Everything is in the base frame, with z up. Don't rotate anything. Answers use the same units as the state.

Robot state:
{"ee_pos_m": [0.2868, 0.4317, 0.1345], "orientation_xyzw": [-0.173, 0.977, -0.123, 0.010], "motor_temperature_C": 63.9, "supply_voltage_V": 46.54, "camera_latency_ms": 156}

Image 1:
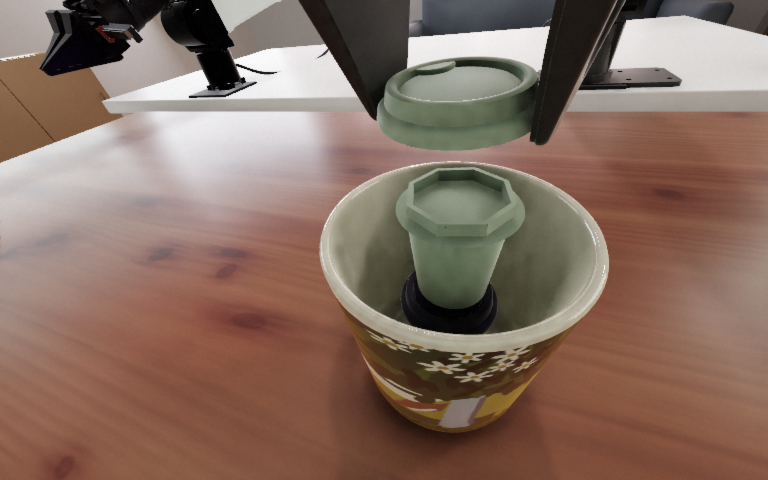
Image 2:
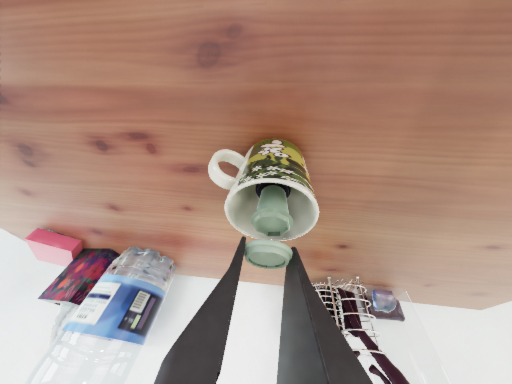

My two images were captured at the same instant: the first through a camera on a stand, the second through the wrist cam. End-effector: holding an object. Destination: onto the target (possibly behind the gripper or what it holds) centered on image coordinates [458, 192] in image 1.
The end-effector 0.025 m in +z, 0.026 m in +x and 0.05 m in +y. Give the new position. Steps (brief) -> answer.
Now at [0.2868, 0.4317, 0.1345]
Move by [0.0260, 0.0500, 0.0250]
x: 0.2868 + 0.0260 = 0.3128
y: 0.4317 + 0.0500 = 0.4817
z: 0.1345 + 0.0250 = 0.1595
=> [0.3128, 0.4817, 0.1595]

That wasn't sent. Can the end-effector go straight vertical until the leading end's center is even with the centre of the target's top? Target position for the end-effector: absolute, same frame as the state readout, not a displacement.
[0.2868, 0.4317, 0.1130]
